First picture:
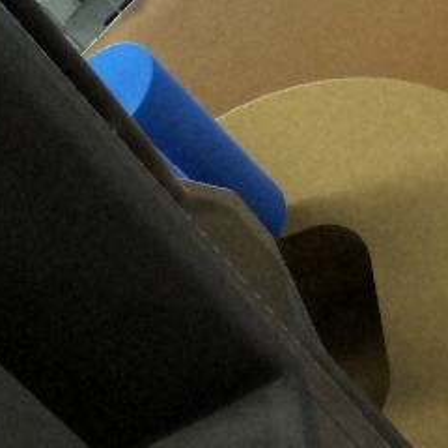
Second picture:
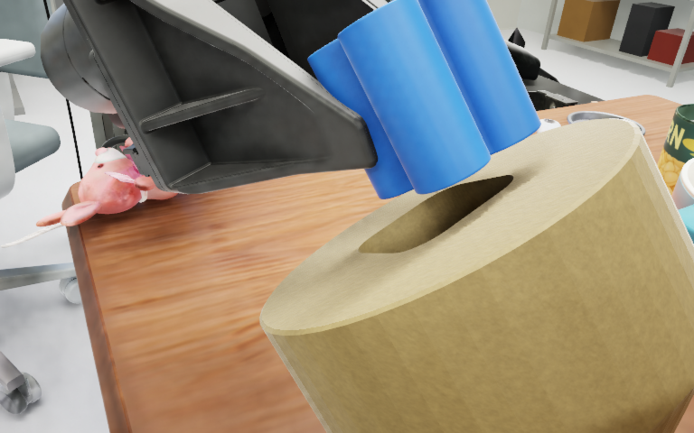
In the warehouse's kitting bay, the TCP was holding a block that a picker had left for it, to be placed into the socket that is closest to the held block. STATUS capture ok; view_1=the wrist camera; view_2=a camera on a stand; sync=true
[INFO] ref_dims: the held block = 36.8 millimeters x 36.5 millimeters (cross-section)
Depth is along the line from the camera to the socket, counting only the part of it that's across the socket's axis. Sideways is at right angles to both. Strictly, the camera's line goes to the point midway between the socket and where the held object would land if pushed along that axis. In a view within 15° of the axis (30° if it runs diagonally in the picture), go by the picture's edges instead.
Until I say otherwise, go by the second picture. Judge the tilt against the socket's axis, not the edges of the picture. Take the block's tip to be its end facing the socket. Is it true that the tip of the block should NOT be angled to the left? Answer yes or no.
yes
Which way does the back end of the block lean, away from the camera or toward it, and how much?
Toward the camera, 2 degrees.
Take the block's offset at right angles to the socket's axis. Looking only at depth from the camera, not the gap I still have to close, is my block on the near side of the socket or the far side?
It's on the near side.
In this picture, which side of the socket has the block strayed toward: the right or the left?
It has strayed toward the right.
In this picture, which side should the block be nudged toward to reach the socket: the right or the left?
It should be nudged toward the left.
